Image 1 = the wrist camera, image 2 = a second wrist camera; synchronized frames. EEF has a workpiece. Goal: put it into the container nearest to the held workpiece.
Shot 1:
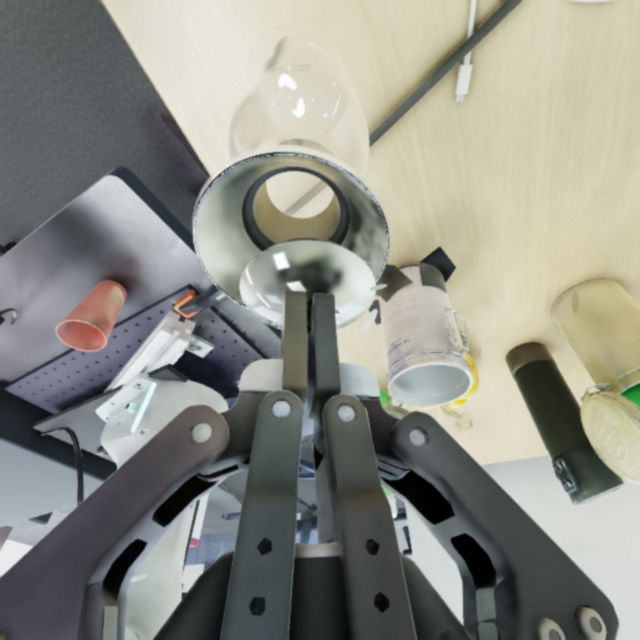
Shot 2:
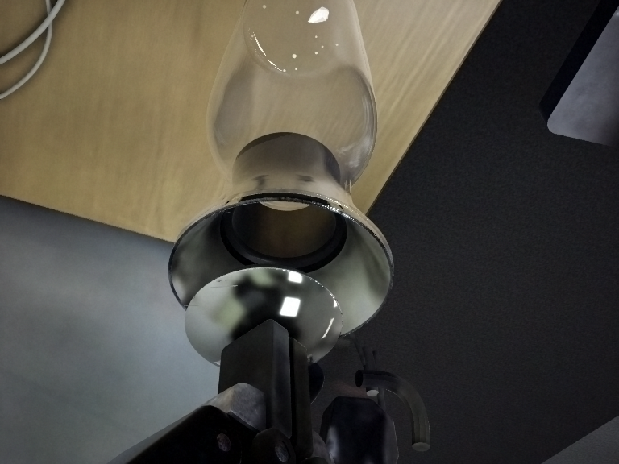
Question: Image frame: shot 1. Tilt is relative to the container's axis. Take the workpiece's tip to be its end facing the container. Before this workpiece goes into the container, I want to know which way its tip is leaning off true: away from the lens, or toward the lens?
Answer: Toward the lens

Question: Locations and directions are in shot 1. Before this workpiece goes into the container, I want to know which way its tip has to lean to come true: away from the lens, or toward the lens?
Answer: Away from the lens

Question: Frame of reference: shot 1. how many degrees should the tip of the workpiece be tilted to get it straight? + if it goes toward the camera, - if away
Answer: -6°

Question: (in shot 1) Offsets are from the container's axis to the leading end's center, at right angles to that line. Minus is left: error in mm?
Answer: 8.0 mm

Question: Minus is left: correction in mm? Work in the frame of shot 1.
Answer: -8.0 mm
